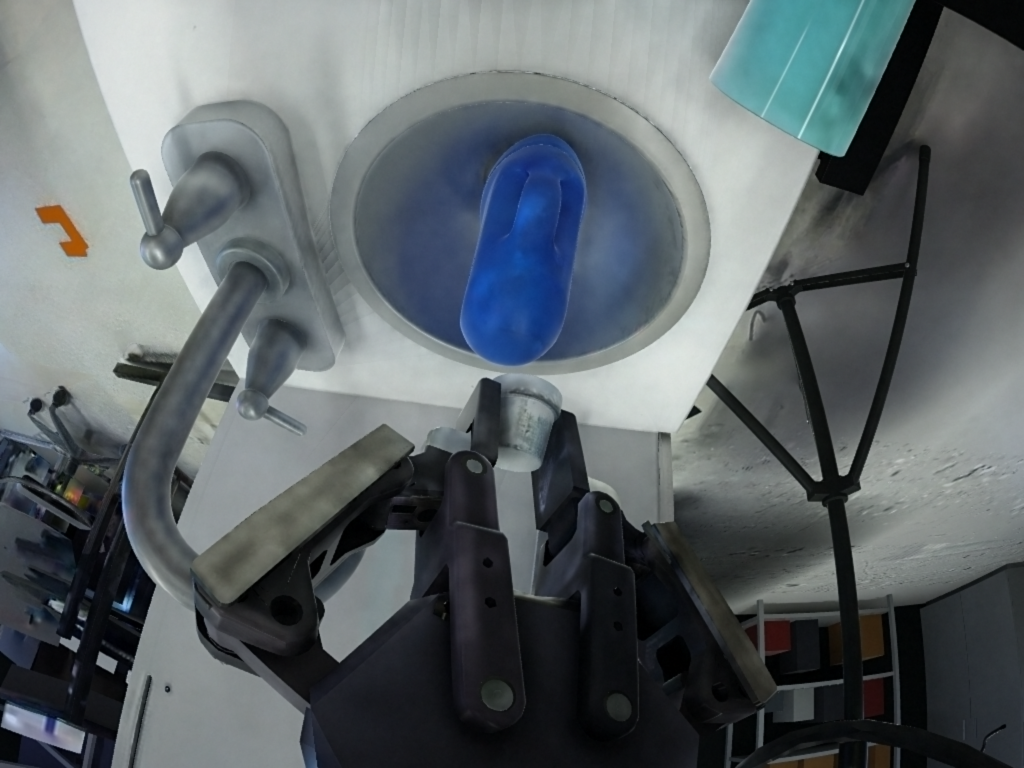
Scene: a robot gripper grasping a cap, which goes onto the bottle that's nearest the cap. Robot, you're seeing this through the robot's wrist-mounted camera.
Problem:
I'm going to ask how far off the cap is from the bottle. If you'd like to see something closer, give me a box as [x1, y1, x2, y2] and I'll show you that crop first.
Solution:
[400, 260, 620, 480]
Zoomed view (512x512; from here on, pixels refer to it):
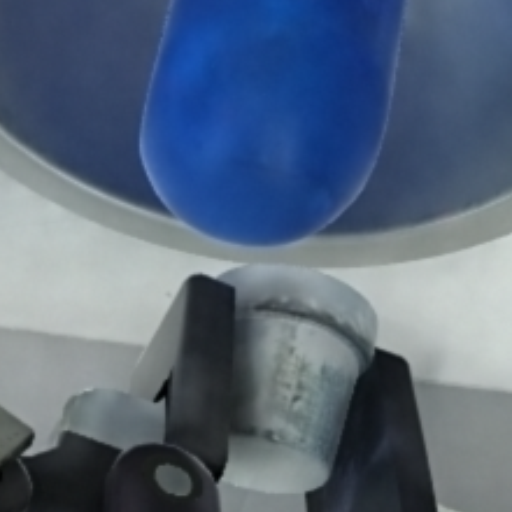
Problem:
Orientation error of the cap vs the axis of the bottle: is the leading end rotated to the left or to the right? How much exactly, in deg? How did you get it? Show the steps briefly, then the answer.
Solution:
Leading end at [291, 312]
20 mm back along its center line: [265, 436]
If it were straight, that would be at [275, 433]
The difference has a component of 9.1 px to the left
At about 7.43 px/mm, that's 9.1 / 7.43 = 1.2 mm
Its rear end leans asin(1.2 / 20) = 3° that way, so its leading end points to the right
Final answer: 3° right
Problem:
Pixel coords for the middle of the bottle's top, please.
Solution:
[252, 202]
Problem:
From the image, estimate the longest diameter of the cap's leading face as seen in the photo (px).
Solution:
177
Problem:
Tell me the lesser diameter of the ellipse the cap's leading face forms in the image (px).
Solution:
91
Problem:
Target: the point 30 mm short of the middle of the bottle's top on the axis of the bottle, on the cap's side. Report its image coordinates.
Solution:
[225, 366]
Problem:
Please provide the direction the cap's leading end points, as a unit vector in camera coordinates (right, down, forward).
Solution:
[0.19, -0.83, 0.53]
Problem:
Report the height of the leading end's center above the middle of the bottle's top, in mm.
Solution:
19.9
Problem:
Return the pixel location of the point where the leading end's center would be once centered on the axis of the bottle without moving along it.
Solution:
[235, 306]
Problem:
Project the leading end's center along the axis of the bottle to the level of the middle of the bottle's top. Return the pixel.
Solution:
[304, 207]
